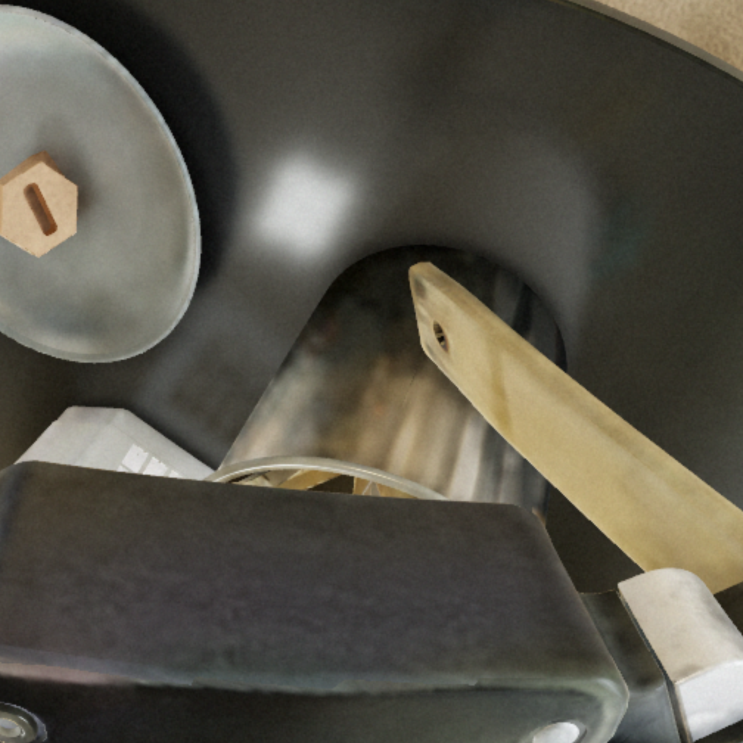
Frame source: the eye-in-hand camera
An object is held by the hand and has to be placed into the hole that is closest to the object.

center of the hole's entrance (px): (40, 209)
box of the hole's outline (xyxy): [21, 180, 59, 238]
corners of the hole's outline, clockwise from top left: (21, 189), (35, 180), (59, 229), (45, 238)
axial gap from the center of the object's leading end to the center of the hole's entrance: 282.4 mm
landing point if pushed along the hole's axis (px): (39, 208)
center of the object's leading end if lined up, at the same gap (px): (423, 306)
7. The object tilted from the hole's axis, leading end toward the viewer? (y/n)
no
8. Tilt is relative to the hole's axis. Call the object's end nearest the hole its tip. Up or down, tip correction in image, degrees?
Down 16°
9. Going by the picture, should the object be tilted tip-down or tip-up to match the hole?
tip-down
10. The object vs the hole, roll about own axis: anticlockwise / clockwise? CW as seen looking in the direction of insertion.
clockwise
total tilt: 23°
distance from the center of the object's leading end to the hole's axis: 0.7 mm
